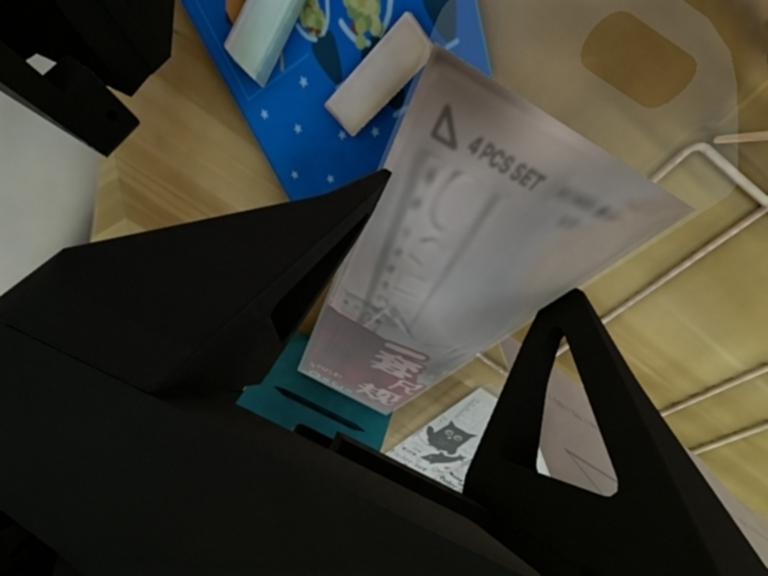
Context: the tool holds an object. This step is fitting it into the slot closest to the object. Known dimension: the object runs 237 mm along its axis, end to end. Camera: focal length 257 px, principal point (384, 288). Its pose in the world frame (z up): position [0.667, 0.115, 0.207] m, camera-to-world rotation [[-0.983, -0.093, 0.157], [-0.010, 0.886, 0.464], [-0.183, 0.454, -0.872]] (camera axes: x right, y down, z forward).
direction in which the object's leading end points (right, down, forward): [-0.38, 0.60, 0.71]
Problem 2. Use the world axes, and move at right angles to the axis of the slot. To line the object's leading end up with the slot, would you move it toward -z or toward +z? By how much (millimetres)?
15 mm +z
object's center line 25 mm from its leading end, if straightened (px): (349, 386)
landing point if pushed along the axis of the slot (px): (339, 395)
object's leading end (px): (342, 393)
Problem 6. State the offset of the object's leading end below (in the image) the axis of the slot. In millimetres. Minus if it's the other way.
-12
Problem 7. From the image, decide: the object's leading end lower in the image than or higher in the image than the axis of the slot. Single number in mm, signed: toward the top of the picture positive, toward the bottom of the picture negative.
12
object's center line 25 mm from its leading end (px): (350, 383)
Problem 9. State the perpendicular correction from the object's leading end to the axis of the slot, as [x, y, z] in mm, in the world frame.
[12.2, 0.9, 15.4]
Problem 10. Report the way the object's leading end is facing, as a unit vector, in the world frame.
[0.43, 0.86, -0.28]
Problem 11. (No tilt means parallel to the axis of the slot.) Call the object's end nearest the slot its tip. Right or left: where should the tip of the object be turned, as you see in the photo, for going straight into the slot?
right
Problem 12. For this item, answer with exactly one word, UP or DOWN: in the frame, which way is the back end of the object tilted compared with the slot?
UP
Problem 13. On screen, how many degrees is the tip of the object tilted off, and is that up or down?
5°, down
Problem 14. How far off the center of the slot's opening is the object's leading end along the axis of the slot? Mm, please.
Can't tell exactly when looking along the axis: about 2 to 27 mm. A side view would help.
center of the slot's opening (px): (319, 409)
